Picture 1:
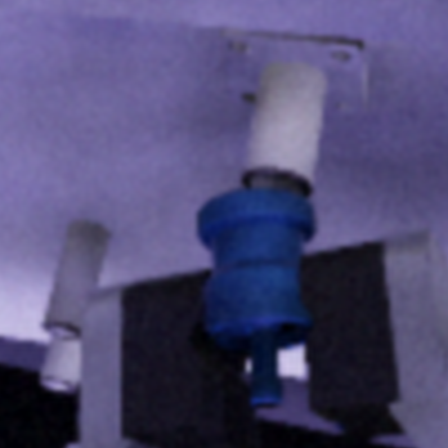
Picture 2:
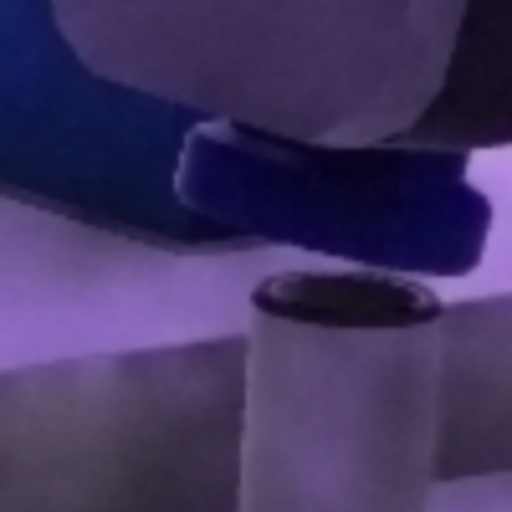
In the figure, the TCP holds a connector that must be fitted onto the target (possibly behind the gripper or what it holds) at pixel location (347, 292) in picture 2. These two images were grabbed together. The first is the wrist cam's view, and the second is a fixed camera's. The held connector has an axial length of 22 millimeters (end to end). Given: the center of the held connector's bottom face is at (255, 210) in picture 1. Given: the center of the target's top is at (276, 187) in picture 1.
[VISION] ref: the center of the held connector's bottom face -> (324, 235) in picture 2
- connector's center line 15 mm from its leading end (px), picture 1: (263, 339)
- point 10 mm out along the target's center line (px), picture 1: (263, 269)
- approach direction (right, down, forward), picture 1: [0.16, -0.81, 0.56]
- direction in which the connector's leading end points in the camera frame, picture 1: [-0.05, -0.83, 0.55]
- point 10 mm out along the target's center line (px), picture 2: (362, 70)
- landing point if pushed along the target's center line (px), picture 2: (320, 299)
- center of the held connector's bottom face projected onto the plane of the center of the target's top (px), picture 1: (259, 187)
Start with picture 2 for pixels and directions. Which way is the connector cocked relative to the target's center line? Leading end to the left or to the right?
left
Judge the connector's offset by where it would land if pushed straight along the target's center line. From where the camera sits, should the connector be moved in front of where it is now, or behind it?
behind
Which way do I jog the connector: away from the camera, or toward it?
away
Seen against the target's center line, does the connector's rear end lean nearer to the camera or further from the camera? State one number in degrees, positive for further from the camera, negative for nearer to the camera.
+7
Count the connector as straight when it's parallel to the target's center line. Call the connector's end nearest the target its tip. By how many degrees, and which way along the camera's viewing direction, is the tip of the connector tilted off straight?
7° toward the camera
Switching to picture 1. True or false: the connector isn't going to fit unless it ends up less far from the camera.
True
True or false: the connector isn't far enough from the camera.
False
